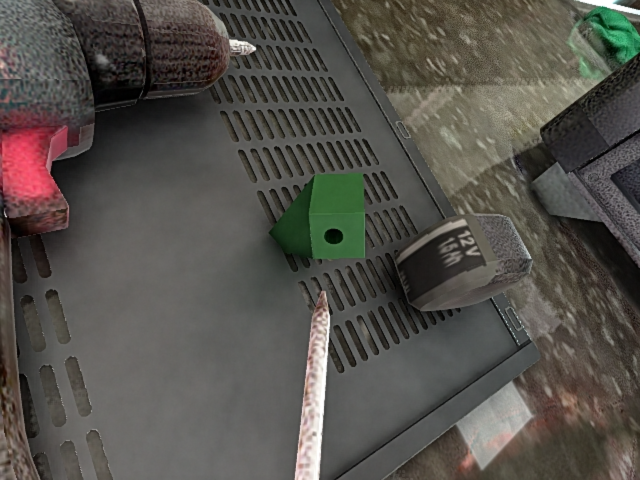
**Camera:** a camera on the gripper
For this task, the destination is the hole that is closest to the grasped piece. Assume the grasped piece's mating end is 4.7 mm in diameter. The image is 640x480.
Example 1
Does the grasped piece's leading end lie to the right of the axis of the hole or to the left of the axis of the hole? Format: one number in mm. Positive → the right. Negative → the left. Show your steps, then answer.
Leading end at (323, 291), hole at (333, 236)
Gap along the axis ≈ 26.7 mm
Pushed straight in, it lands at (327, 237)
Its miss has a component of 5.7 px to the left
Scale that way ≈ 3.01 px/mm
Offset = 5.7 / 3.01 = 1.9 mm
=> -1.9
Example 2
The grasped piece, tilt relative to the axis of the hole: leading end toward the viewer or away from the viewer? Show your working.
If it were straight, the grasped piece would be seen about 43° from end-on
It's seen about 49° from end-on
Its rear end leans 49 - 43 = 6° away from the viewer, so its leading end points toward the viewer
=> Toward
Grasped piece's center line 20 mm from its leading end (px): (317, 353)
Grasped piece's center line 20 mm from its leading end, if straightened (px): (318, 347)
